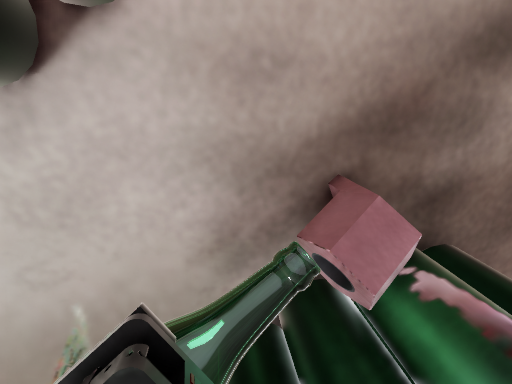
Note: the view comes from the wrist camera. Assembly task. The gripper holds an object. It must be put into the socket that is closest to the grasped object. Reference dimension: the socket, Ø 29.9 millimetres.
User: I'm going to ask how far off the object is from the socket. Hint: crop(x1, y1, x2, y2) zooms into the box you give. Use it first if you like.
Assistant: crop(170, 154, 400, 384)
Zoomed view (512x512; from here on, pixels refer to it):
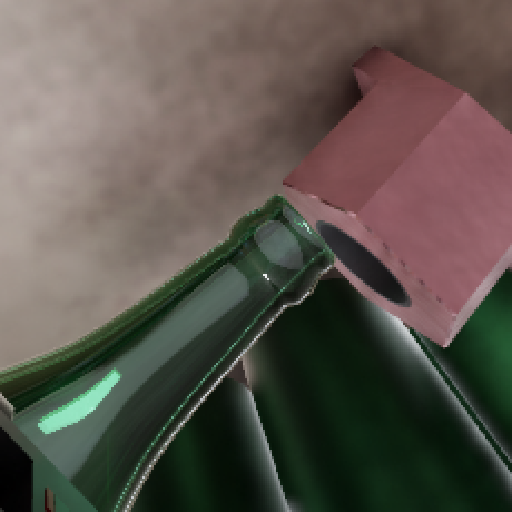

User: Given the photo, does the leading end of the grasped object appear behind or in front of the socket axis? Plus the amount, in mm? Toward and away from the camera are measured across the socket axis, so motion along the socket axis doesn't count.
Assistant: Unclear from this view: probably between 5.0 mm in front and 6.0 mm behind. I'd look again from closer, or from another side.

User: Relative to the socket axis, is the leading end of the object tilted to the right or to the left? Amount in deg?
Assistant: 6° right

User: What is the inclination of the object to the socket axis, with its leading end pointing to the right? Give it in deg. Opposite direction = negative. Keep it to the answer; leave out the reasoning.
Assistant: 6

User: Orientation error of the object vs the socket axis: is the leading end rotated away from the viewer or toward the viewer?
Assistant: Toward

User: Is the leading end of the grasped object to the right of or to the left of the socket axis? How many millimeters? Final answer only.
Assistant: 17.7 mm left

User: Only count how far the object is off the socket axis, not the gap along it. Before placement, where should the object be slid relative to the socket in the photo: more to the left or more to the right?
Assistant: It should be slid more to the right.

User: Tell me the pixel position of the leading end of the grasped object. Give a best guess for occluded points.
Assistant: (306, 225)

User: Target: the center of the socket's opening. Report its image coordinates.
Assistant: (360, 263)

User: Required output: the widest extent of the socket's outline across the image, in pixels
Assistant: 116

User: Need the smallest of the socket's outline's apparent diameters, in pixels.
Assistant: 26

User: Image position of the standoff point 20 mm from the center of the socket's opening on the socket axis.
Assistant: (314, 316)

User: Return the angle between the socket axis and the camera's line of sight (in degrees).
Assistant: 76

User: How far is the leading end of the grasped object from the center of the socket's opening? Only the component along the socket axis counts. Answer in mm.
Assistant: 2.6 mm

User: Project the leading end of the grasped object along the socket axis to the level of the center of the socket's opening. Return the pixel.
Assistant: (312, 219)

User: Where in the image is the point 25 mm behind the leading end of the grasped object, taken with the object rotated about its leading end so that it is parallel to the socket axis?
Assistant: (248, 287)
